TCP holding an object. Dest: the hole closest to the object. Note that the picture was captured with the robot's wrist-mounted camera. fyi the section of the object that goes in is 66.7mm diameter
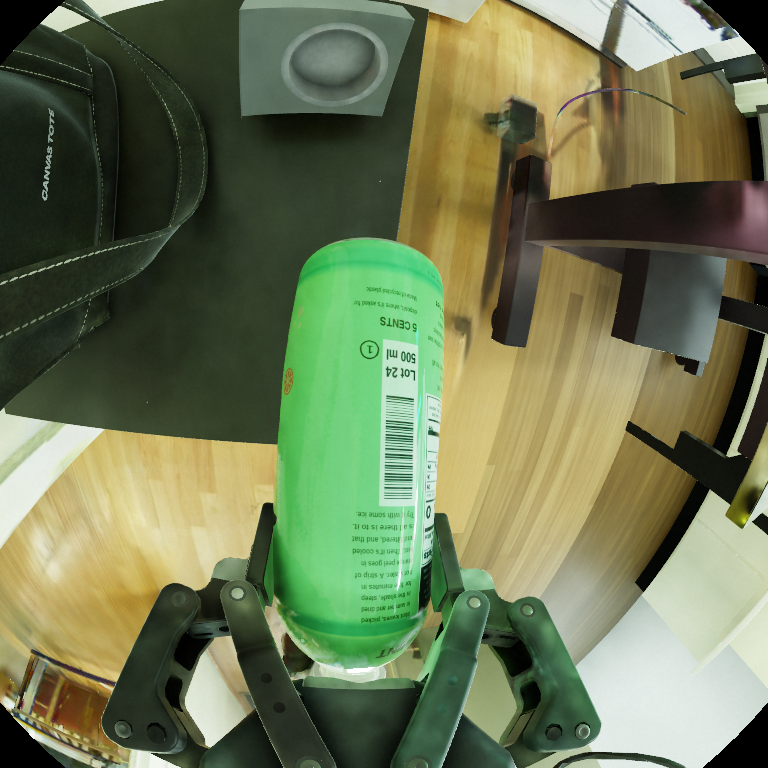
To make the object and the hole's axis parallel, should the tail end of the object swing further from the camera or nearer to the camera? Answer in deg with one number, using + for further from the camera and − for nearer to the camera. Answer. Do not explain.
3
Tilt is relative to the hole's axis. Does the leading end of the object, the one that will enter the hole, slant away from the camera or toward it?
away
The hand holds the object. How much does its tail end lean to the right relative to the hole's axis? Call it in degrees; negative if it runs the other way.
-13
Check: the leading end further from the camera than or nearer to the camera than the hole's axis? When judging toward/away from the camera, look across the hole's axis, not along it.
further
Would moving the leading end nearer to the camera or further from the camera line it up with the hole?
nearer
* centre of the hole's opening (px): [335, 66]
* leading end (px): [372, 272]
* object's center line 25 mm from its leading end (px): [368, 320]
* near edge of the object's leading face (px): [365, 234]
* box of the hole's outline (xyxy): [289, 29, 380, 100]
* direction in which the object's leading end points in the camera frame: [0.05, -0.97, 0.22]
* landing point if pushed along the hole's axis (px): [336, 81]
